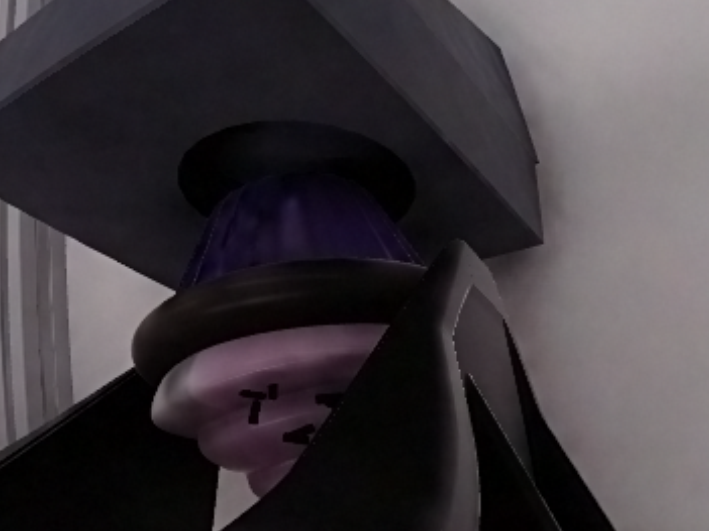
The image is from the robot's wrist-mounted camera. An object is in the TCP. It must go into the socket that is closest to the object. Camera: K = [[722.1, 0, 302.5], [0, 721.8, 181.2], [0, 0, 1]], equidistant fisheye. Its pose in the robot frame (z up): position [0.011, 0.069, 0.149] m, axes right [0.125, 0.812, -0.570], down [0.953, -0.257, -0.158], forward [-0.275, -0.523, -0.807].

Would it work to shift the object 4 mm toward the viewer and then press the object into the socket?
Not yet. Swing the object's tail end 10° to the left, pivoting on its leading end. Then make that move, and slide it straight in.

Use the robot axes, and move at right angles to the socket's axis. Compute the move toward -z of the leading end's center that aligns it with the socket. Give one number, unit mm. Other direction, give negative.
-3

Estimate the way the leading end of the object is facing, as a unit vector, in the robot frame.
[-0.96, -0.15, -0.23]

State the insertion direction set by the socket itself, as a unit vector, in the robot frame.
[-0.95, 0.00, -0.33]
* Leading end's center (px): (292, 213)
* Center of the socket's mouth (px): (295, 191)
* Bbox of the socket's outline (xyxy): [177, 120, 415, 245]
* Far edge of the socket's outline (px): (291, 244)
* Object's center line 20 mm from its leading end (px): (305, 319)
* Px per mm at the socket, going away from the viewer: 3.0
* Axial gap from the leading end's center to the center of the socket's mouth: 2 mm
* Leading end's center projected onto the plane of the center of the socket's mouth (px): (293, 202)
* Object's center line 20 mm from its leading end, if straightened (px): (283, 320)
